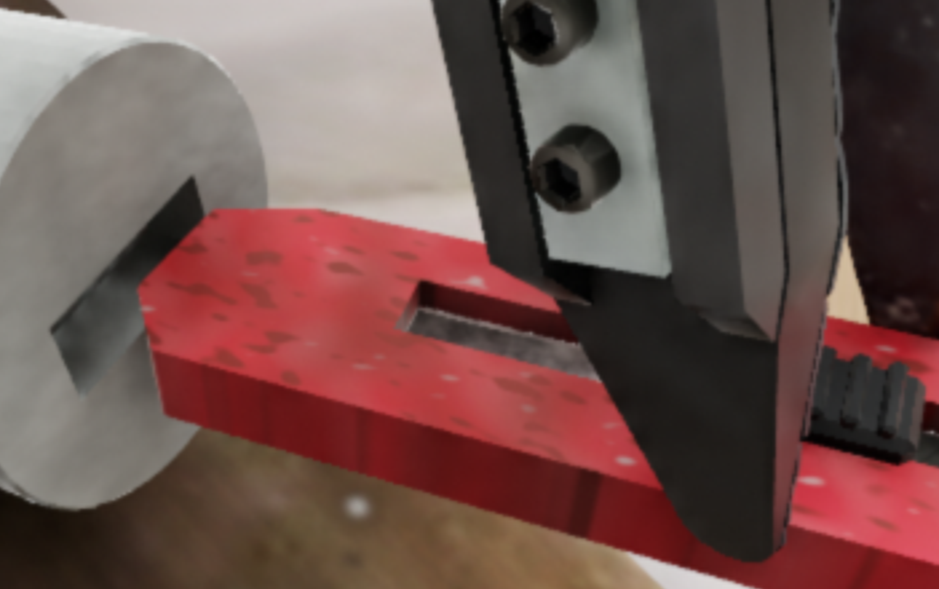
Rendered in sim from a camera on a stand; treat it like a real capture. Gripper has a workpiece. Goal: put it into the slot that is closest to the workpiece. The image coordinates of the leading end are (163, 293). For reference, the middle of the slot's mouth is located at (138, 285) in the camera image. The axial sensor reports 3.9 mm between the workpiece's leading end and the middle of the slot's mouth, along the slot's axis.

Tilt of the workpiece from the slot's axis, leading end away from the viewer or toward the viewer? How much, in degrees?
Toward, 10°
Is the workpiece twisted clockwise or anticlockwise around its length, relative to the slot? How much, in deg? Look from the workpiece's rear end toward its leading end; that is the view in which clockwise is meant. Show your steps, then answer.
Across its leading end, its midline runs from (134, 333) to (191, 255)
Matched to the slot, that would run from (135, 335) to (190, 252)
So it's rolled about 4° clockwise
Answer: Clockwise, 4°
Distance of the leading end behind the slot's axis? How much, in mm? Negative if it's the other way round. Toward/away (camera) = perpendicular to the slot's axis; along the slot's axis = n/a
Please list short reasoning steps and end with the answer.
Leading end at (163, 293), slot at (138, 285)
Gap along the axis ≈ 3.9 mm
Pushed straight in, it lands at (137, 285)
Its miss has a component of 0.8 px toward the viewer
Scale that way ≈ 5.14 px/mm
Offset = 0.8 / 5.14 = 0.2 mm
Answer: -0.2
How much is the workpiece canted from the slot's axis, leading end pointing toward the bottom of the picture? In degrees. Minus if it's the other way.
+2
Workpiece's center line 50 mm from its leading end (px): (608, 410)
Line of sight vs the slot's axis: 54°
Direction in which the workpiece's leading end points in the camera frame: [-0.90, -0.27, 0.35]
